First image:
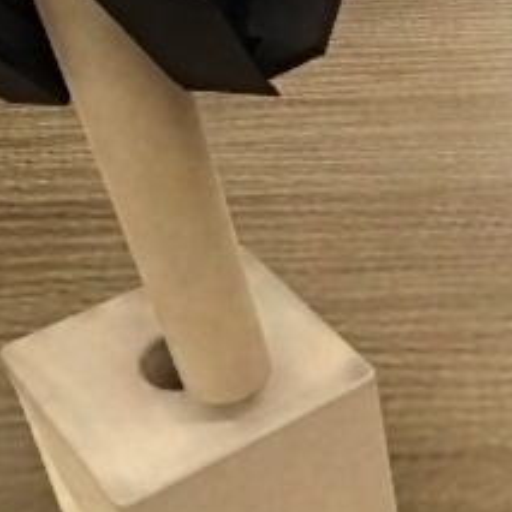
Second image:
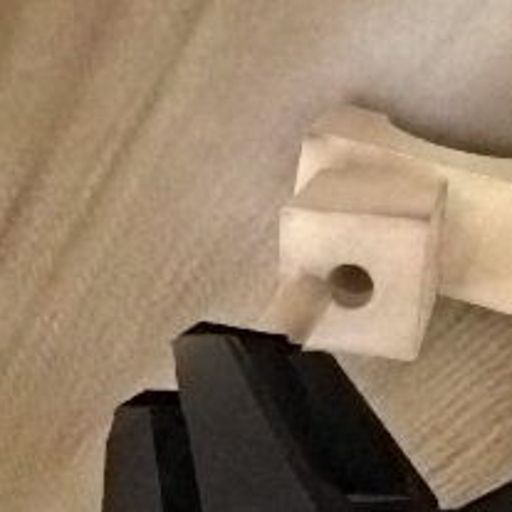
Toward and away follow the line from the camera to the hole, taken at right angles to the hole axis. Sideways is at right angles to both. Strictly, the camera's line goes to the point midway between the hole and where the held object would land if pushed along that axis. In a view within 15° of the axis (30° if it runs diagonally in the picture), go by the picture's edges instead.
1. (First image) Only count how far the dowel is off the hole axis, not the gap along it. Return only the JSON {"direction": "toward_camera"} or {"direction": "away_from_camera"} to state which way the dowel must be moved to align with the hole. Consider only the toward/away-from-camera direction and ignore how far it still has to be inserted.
{"direction": "away_from_camera"}
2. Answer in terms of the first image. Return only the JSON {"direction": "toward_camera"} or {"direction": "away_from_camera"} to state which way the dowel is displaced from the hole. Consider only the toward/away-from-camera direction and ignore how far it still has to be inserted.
{"direction": "toward_camera"}
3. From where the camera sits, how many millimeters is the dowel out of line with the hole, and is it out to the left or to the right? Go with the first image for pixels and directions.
4 mm, to the right
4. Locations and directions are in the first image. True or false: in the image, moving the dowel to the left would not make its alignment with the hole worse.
True
